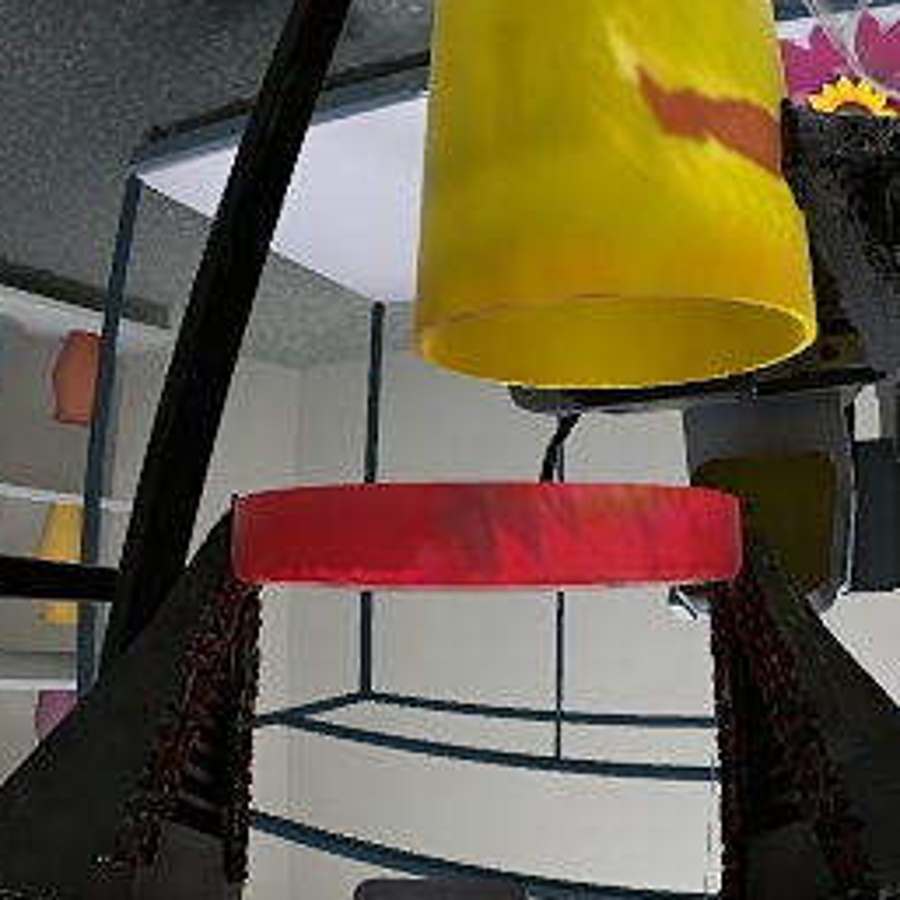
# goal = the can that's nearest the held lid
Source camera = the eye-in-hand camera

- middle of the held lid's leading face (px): (486, 518)
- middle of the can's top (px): (614, 352)
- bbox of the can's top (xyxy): [413, 292, 817, 388]
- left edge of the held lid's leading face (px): (252, 514)
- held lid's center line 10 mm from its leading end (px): (486, 574)
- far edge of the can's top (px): (602, 388)
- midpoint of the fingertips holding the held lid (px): (487, 522)
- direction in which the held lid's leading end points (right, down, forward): [0.00, -0.91, 0.41]
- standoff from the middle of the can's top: 34.1 mm
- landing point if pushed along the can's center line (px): (489, 332)
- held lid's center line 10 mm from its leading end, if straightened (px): (485, 574)
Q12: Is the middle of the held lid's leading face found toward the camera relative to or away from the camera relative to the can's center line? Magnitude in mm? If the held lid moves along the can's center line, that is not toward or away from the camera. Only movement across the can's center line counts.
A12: Unclear from this view: somewhere between 19.0 mm toward and 6.0 mm toward. A closer look or another angle would help.
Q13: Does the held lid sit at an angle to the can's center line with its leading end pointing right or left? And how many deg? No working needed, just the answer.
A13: left, 1°
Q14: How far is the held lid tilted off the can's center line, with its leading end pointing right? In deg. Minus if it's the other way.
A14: -1
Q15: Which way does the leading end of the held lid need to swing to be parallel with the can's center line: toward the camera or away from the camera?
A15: toward
